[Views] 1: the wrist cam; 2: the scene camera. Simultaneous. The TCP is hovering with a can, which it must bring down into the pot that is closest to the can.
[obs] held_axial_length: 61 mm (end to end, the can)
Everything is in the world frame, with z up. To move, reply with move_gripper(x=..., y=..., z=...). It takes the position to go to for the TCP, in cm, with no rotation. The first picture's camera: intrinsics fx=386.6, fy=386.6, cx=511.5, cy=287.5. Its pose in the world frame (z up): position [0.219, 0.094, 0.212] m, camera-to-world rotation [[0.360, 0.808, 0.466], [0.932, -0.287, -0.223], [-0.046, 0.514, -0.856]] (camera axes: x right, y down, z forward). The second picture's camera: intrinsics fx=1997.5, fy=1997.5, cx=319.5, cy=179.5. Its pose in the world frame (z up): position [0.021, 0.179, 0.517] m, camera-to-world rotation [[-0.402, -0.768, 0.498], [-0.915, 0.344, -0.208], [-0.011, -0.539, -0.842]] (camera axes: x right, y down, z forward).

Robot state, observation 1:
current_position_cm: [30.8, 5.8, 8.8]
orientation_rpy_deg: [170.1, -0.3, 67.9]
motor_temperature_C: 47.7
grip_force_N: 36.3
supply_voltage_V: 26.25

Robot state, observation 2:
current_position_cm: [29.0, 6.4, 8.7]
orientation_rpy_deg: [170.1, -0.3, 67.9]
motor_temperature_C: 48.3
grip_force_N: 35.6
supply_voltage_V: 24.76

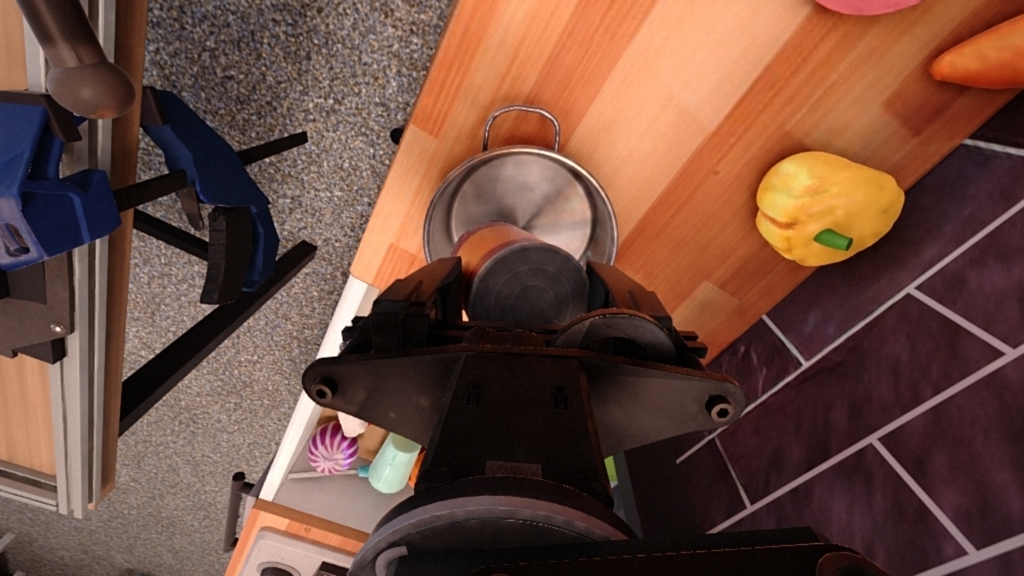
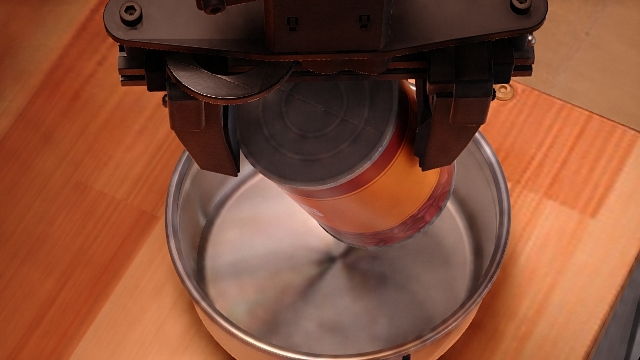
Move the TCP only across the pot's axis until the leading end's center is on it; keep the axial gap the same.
move_gripper(x=29.0, y=7.7, z=8.7)
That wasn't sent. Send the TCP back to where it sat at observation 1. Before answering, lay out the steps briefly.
Now at [29.0, 6.4, 8.7]
Move by [1.8, -0.6, 0.1]
x: 29.0 + 1.8 = 30.8
y: 6.4 - 0.6 = 5.8
z: 8.7 + 0.1 = 8.8
=> move_gripper(x=30.8, y=5.8, z=8.8)
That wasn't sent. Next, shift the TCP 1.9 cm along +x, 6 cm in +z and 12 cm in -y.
move_gripper(x=30.9, y=-5.6, z=14.7)
